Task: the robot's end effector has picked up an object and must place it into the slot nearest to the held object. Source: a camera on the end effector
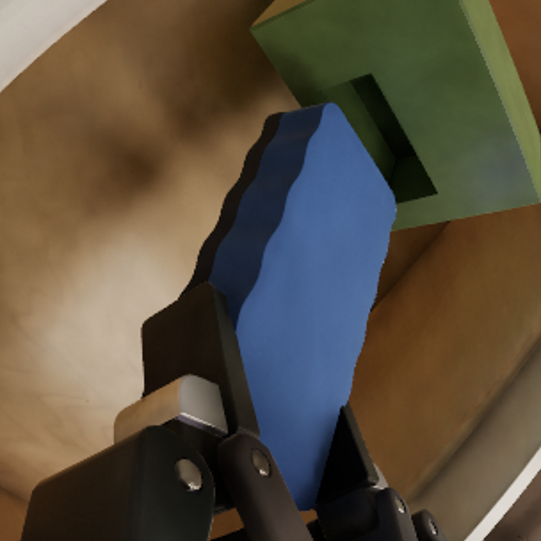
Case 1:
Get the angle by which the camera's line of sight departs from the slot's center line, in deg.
41.4
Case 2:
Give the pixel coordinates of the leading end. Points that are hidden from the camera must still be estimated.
(340, 157)
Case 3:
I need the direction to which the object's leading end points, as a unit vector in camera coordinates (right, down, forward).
[0.23, -0.77, 0.59]
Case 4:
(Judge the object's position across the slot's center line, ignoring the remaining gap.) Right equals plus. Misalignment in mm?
-11 mm
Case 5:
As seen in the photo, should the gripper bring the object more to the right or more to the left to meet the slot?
It should bring it more to the right.
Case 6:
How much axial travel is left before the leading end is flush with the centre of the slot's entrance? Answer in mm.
11 mm
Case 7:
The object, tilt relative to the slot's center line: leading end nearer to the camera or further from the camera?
Nearer
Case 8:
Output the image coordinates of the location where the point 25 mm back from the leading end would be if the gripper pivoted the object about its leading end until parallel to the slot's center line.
(317, 211)
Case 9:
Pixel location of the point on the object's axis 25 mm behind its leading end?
(317, 218)
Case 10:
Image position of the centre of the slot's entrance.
(378, 146)
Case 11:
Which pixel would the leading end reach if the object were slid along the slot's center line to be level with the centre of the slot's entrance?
(348, 136)
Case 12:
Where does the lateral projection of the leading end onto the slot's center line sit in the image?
(371, 167)
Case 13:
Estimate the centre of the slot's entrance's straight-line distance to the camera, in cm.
17.3 cm
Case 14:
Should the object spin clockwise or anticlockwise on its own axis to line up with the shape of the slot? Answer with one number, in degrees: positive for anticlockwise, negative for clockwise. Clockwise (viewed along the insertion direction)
4.3
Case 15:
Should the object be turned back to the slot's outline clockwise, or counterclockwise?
counterclockwise
